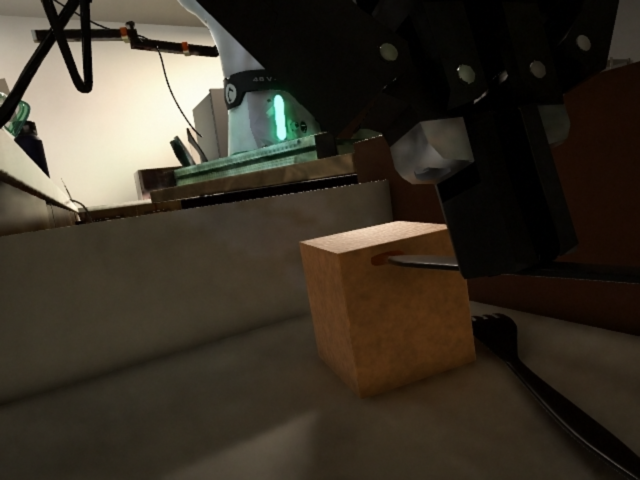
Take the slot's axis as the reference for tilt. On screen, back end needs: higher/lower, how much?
Lower, 5.4°

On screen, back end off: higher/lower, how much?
Higher, 5.4°
